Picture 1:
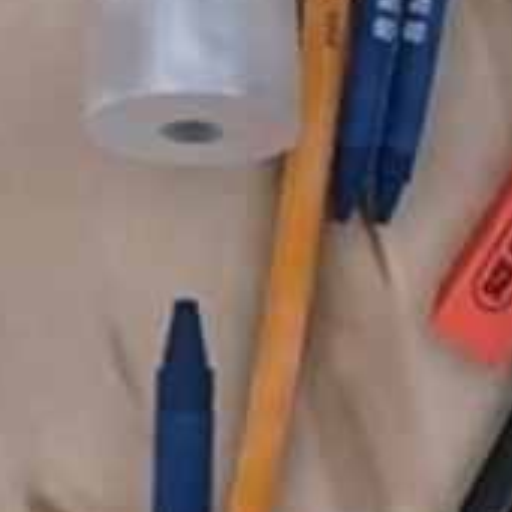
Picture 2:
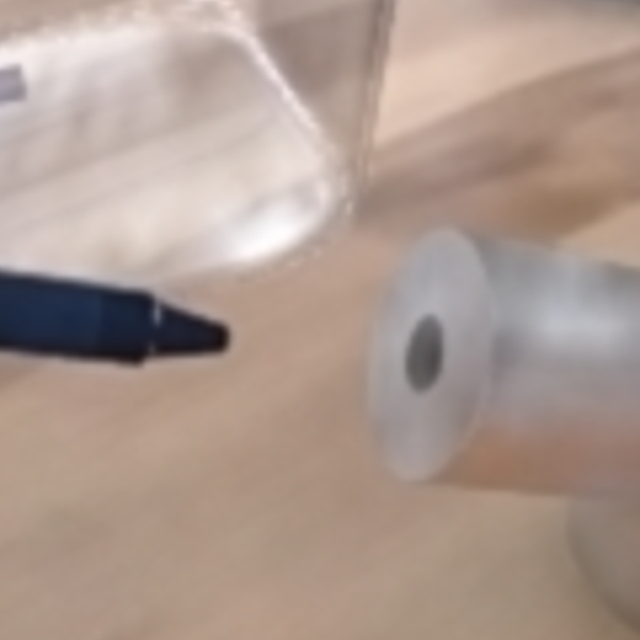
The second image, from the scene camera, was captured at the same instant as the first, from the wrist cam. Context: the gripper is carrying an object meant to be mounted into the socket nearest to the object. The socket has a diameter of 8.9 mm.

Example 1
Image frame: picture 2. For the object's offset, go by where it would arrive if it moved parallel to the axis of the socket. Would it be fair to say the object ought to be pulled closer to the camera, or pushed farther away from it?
pulled
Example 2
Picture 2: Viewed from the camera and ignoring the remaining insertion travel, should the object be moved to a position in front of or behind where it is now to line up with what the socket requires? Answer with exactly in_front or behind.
in_front
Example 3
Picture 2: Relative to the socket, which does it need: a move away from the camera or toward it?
toward
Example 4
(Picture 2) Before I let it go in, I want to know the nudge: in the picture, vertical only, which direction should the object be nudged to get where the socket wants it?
Up
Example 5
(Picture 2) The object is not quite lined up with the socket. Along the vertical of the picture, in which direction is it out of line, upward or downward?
Downward
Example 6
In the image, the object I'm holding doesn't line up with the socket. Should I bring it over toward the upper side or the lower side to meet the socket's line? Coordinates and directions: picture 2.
upper
